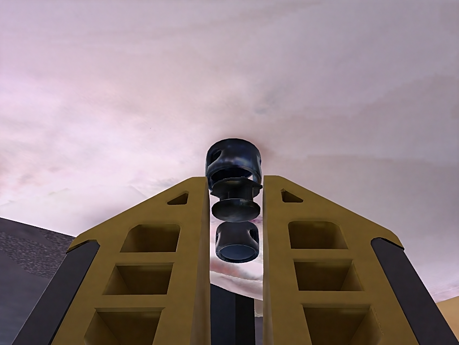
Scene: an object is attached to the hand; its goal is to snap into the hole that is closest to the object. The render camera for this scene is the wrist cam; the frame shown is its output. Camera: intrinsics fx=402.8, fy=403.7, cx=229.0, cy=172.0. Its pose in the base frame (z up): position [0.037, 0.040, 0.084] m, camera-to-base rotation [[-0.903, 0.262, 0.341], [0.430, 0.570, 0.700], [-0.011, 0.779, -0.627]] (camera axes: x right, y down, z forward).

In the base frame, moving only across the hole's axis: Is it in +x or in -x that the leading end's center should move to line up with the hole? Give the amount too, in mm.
+x, 1.6 mm
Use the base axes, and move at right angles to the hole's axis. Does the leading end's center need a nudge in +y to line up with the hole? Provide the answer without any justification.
yes
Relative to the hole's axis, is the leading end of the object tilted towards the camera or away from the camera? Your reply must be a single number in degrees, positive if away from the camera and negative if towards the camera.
-10.6
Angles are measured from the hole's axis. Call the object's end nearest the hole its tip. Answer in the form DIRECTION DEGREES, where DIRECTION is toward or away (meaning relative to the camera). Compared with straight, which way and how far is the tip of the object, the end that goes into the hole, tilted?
toward 10.6
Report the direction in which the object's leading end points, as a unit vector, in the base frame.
[-0.08, -0.17, -0.98]
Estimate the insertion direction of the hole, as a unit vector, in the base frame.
[0.00, 0.00, -1.00]
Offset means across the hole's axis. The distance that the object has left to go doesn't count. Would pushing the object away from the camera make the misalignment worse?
No
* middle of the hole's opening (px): (233, 182)
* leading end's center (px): (236, 188)
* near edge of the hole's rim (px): (233, 167)
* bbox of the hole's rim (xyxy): [210, 168, 256, 196]
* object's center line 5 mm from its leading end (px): (235, 204)
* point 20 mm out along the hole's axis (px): (233, 245)
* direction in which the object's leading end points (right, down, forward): [0.01, -0.88, 0.47]
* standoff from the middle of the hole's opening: 3.5 mm
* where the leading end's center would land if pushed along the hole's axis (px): (236, 178)
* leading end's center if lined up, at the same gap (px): (233, 192)
